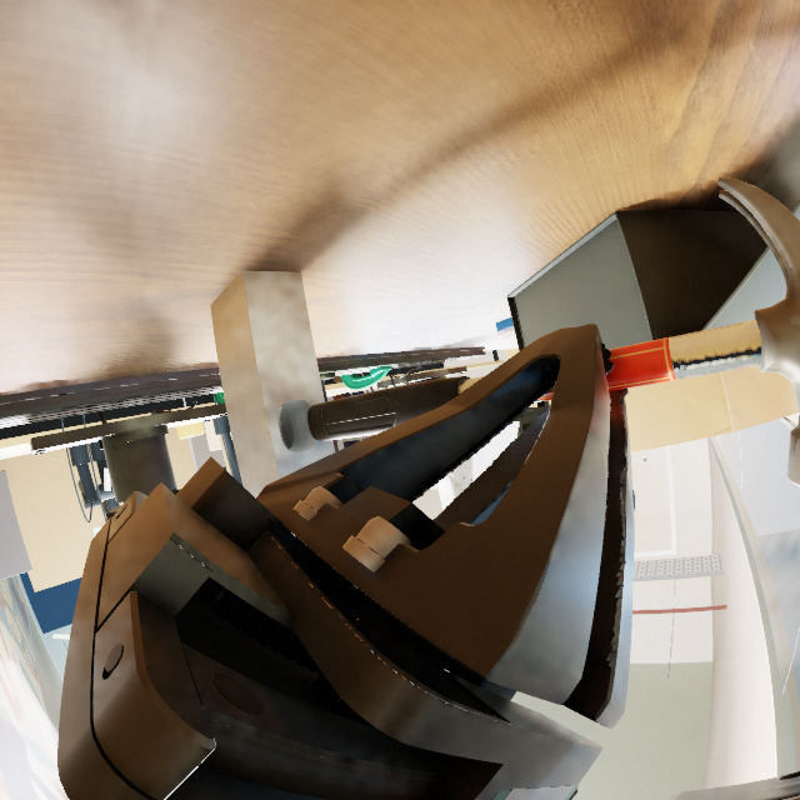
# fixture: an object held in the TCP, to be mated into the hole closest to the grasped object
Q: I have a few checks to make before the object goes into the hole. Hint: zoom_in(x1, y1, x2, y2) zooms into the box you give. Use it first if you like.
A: zoom_in(220, 330, 410, 520)
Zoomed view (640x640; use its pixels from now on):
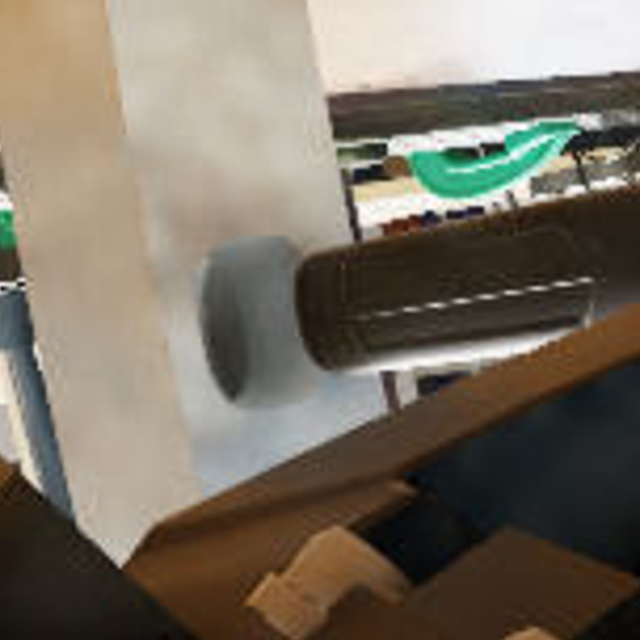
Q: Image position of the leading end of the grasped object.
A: (324, 313)
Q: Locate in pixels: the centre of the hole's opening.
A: (263, 322)
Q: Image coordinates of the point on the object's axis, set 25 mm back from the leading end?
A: (439, 293)
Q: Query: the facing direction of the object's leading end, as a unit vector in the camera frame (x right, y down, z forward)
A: [-0.69, 0.14, 0.71]
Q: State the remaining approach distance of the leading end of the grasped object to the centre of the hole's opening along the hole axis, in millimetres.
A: 0.1 mm
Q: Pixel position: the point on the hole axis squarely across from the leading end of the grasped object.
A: (264, 322)
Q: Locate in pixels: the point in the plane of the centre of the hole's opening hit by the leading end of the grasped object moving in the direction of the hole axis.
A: (323, 313)
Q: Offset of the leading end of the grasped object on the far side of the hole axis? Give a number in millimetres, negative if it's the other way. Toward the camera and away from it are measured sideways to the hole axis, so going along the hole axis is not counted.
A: 9.0
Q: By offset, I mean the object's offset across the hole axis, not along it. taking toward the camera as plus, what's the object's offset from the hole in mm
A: -9.0 mm
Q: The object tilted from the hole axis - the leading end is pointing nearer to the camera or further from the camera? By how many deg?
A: 1 deg nearer
